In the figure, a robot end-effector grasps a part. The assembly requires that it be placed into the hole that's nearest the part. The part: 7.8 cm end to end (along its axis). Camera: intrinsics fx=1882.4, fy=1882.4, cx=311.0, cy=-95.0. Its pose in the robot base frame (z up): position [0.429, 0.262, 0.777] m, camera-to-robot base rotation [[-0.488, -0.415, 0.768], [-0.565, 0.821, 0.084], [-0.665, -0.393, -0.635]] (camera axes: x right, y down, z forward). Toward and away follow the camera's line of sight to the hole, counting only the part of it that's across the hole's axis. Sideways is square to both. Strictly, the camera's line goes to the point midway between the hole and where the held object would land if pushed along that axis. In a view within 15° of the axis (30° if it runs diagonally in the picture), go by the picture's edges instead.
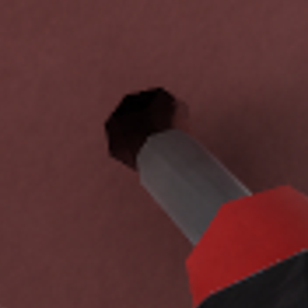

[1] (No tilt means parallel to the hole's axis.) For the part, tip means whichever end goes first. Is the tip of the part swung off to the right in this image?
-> No.

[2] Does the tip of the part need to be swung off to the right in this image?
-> Yes.

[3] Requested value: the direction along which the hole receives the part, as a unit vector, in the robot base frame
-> [0.95, 0.00, -0.31]

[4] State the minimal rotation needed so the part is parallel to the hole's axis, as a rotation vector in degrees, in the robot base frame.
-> [-2, 2, -7]

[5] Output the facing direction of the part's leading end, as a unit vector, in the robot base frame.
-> [0.95, 0.12, -0.27]

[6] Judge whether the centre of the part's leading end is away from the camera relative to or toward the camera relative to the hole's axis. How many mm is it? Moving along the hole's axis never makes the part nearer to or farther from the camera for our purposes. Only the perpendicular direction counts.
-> Toward, 0.5 mm

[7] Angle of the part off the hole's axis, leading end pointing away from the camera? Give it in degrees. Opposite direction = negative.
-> 2

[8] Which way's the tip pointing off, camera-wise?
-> Away from the camera.

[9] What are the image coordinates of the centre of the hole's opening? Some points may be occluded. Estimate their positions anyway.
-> [149, 130]

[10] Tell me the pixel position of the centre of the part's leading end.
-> [156, 147]

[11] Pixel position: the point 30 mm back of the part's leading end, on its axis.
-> [245, 243]

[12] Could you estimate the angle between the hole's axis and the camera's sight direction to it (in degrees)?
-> 25°

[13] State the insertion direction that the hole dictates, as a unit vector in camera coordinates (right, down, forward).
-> [-0.26, -0.27, 0.93]

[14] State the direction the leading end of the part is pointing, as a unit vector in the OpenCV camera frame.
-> [-0.36, -0.19, 0.92]

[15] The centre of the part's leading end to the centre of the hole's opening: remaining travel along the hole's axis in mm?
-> 6.0 mm

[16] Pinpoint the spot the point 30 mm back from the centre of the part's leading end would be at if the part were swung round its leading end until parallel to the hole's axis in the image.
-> [215, 272]

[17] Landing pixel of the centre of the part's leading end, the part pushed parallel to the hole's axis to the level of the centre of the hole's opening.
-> [147, 126]
